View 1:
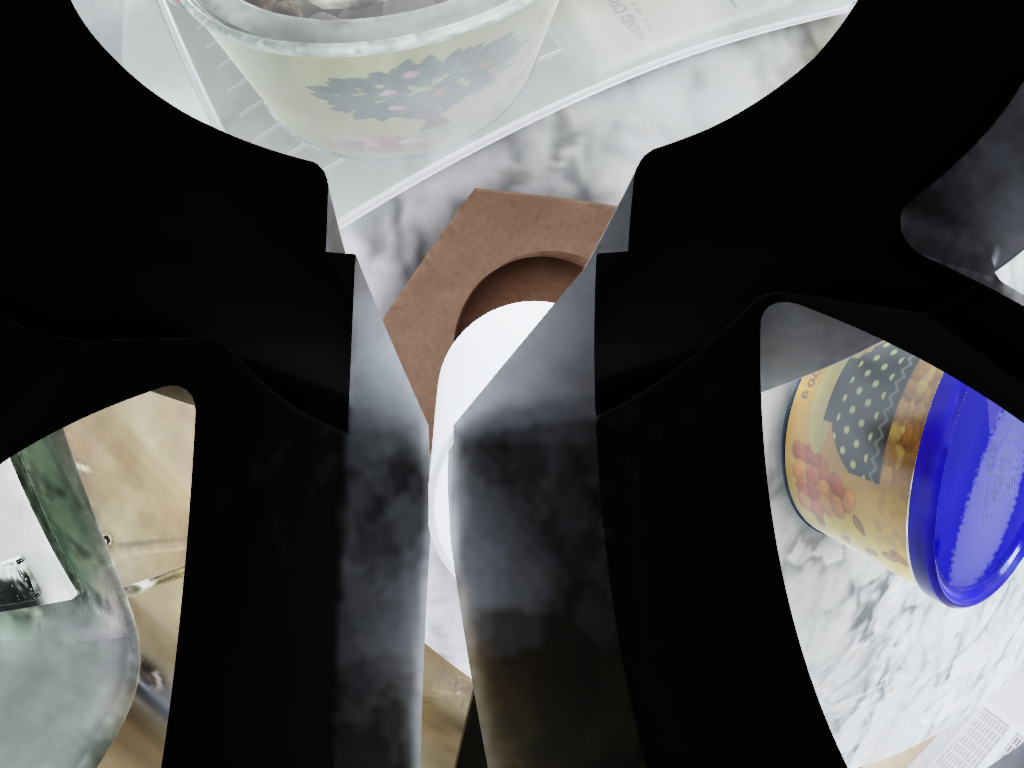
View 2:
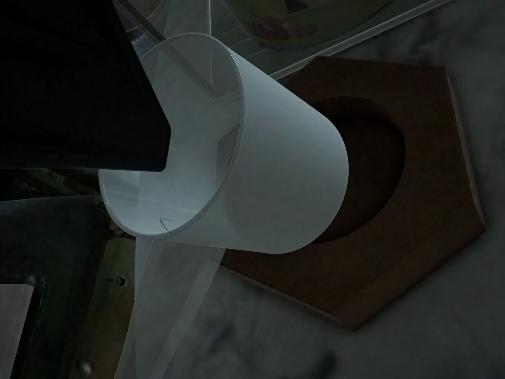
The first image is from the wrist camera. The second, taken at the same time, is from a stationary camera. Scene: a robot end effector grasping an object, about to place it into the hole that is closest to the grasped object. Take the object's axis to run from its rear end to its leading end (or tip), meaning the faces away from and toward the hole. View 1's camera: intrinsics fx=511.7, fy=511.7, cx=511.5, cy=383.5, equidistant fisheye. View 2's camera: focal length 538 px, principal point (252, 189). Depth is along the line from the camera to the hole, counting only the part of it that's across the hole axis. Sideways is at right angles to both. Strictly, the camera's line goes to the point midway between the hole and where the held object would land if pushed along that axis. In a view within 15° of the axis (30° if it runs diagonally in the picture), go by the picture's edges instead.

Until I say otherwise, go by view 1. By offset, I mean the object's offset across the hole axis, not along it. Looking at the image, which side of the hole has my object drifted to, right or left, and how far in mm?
Left, 6.7 mm
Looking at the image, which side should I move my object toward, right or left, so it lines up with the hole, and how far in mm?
Right, 6.7 mm
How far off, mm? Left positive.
6.7 mm
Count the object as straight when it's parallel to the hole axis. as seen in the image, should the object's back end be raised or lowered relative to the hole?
it should be raised.
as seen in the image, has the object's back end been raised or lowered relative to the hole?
it's been lowered.
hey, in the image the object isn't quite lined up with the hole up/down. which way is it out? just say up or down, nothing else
down
